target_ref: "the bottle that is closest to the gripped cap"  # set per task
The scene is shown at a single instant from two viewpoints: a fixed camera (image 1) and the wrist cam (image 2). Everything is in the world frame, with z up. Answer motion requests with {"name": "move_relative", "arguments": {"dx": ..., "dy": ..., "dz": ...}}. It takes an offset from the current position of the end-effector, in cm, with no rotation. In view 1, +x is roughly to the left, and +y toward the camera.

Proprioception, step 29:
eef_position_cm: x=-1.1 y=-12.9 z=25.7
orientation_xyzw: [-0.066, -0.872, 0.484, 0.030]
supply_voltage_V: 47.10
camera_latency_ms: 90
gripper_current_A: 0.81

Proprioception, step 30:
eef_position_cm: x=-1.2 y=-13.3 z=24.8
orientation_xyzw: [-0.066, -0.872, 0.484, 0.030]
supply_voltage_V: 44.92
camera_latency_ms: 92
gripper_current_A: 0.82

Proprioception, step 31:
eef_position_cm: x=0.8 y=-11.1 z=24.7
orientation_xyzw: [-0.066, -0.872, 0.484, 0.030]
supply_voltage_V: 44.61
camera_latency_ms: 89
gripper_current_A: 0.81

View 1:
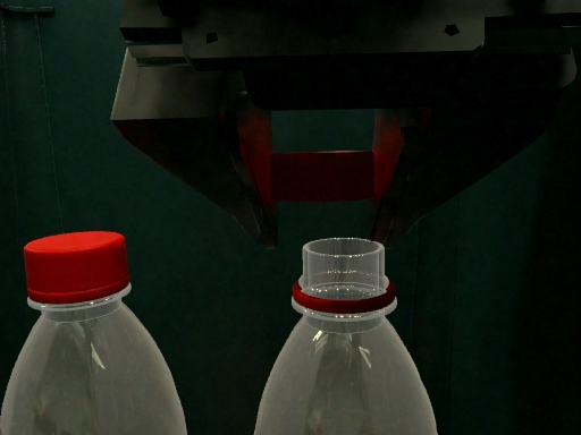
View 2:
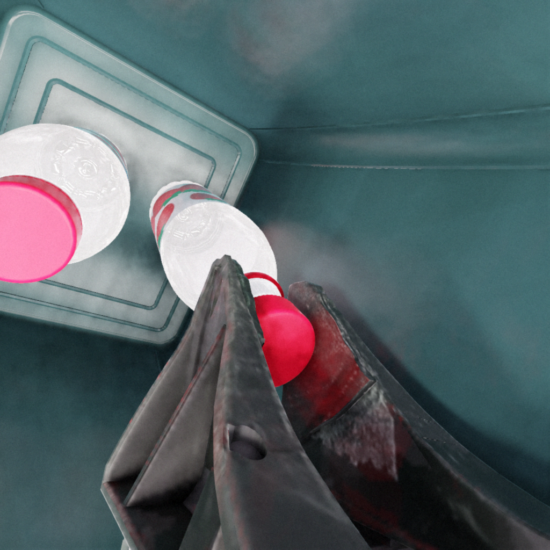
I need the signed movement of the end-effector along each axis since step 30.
x=2.0 y=2.2 z=-0.1

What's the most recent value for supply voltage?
44.61 V

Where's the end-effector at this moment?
x=0.8 y=-11.1 z=24.7
